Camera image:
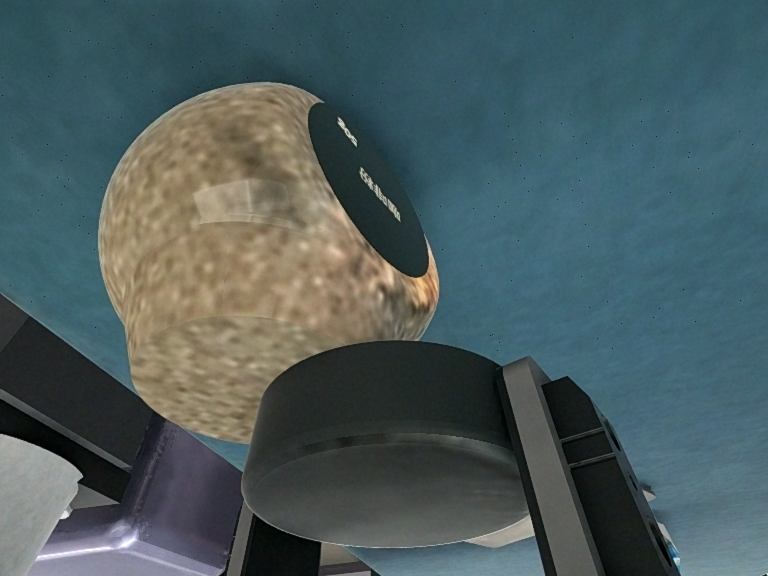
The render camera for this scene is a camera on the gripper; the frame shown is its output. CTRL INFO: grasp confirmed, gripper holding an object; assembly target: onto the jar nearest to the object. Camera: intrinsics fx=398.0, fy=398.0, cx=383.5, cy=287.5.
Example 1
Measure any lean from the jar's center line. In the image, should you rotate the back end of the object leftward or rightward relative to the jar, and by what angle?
Rightward, 2°
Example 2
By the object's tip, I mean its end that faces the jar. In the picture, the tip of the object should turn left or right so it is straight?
left
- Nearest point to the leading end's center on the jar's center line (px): (258, 402)
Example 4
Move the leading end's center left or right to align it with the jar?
Left
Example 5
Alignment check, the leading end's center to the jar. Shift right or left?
Left
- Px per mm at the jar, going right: 4.5
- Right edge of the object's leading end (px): (519, 430)
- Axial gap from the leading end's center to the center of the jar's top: 2.2 mm
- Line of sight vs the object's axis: 62 degrees
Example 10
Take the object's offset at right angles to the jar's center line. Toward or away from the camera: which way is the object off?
Away from the camera
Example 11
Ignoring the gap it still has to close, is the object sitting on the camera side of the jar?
No
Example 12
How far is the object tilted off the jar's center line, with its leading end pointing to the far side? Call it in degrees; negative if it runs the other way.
1
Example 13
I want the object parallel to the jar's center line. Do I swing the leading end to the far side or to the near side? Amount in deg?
1 degree to the near side
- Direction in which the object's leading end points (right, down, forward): [-0.01, -0.68, 0.73]
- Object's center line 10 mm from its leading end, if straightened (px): (395, 463)
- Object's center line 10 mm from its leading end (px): (394, 463)
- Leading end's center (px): (393, 423)
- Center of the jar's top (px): (260, 394)
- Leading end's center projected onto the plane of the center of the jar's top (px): (393, 415)
